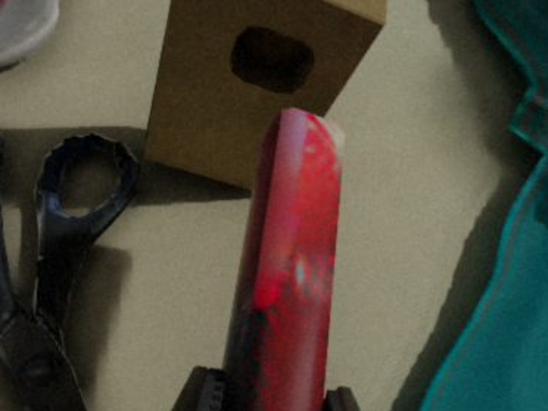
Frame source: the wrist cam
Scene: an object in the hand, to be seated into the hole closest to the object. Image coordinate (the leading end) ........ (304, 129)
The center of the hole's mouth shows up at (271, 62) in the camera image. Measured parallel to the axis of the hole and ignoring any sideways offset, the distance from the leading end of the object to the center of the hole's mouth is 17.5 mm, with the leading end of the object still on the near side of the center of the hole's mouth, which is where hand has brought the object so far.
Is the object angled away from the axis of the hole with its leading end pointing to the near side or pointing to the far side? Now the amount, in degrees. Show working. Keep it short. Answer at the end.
If it were straight, the object would be seen about 50° from end-on
It's seen about 49° from end-on
Its back end leans 50 - 49 = 1° to the near side, so its leading end points to the far side
So: far side, 1°
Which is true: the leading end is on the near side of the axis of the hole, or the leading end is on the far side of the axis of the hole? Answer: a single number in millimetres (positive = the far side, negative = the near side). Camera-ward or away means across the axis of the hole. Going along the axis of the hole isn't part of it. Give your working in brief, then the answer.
Leading end at (304, 129), hole at (271, 62)
Gap along the axis ≈ 17.5 mm
Pushed straight in, it lands at (310, 82)
Its miss has a component of 13.8 px to the far side
Scale that way ≈ 2.63 px/mm
Offset = 13.8 / 2.63 = 5.2 mm
So: 5.2
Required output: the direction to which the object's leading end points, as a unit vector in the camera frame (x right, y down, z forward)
[0.11, -0.89, 0.44]
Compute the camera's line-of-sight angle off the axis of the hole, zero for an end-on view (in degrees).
44°
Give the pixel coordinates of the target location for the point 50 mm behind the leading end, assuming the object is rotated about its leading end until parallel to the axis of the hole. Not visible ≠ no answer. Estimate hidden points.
(285, 291)
